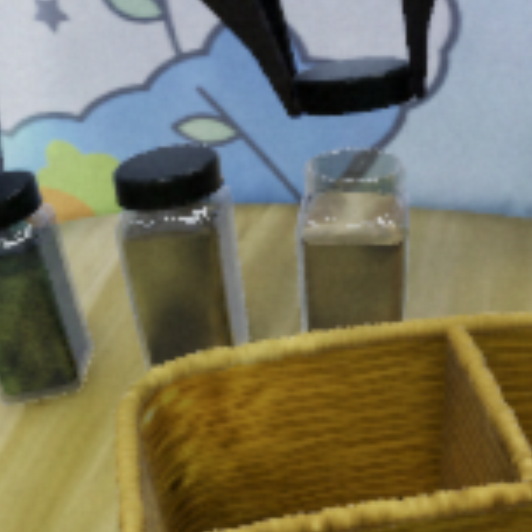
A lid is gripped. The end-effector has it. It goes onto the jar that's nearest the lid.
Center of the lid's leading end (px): (356, 100)
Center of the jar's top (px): (353, 163)
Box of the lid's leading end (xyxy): [295, 86, 416, 116]
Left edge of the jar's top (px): (302, 165)
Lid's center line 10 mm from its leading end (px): (352, 76)
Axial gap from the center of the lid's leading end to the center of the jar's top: 25 mm
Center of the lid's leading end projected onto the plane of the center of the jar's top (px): (356, 157)
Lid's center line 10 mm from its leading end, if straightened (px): (355, 76)
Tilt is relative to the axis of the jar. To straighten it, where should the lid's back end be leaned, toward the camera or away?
It should be leaned toward the camera.
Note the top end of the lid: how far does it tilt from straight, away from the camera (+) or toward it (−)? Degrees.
4°
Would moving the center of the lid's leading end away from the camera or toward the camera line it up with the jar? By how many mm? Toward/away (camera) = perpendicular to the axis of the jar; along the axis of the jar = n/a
Hard to tell from this view: probably between 15 mm toward and 1 mm away. I'd look again from closer, or from another side.
